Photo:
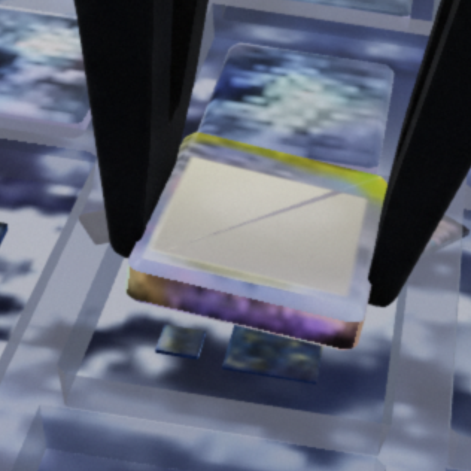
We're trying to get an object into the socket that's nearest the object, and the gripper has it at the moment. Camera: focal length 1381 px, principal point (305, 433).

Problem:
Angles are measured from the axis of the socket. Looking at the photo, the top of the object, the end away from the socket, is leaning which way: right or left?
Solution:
right
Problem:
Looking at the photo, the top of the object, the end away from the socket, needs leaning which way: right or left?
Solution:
left
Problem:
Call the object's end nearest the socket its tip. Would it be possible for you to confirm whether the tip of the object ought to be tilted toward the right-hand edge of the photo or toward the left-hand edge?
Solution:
It ought to be tilted toward the right-hand edge.
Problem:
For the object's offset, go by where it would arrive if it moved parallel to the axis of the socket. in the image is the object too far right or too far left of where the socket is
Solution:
too far right
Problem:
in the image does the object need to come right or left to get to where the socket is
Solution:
left
